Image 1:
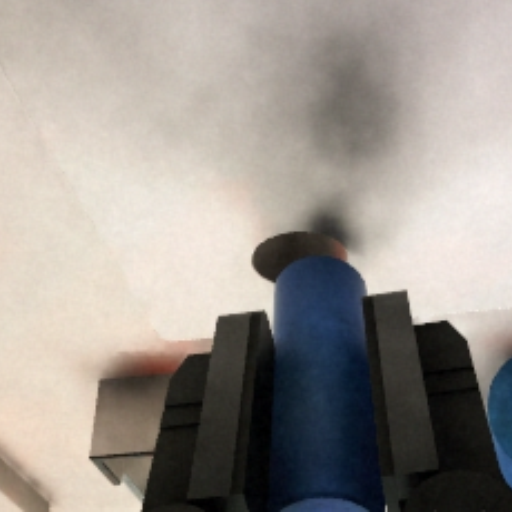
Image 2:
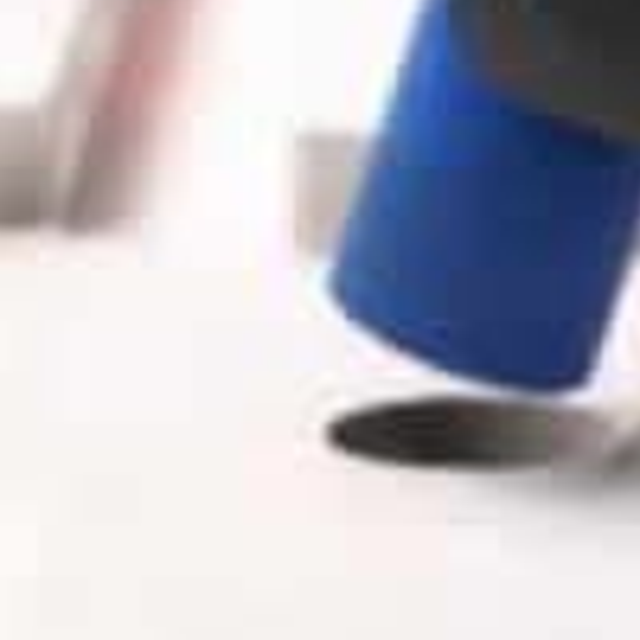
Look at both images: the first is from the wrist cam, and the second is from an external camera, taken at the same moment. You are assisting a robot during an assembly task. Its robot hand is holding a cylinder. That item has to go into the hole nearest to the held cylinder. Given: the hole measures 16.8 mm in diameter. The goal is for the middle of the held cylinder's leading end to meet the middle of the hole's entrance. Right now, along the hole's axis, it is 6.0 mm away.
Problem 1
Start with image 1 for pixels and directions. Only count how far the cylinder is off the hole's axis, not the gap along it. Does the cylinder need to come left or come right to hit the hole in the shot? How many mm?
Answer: Left, 3.5 mm
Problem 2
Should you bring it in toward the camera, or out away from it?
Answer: In toward the camera
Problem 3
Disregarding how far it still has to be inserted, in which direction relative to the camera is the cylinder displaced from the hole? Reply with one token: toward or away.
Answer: away
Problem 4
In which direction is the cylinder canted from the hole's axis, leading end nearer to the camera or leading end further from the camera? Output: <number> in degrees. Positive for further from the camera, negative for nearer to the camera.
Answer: +19
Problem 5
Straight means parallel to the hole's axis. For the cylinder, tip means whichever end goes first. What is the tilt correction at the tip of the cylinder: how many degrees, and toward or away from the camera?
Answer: 19° toward the camera
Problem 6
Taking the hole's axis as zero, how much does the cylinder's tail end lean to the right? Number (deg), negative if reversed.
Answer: -1
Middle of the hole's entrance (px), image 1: x=299, y=260
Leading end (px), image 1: x=320, y=290
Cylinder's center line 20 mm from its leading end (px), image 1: x=321, y=372
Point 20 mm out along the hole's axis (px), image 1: x=301, y=362
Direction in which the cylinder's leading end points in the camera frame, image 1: [0.01, -0.54, 0.84]
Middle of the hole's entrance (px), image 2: x=479, y=430
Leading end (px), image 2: x=455, y=341
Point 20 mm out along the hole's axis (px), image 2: x=475, y=83
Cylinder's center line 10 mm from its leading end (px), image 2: x=511, y=178
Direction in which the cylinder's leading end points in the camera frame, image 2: [-0.30, 0.90, 0.31]
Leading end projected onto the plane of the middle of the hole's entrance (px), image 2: x=456, y=445
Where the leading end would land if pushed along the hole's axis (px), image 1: x=319, y=262
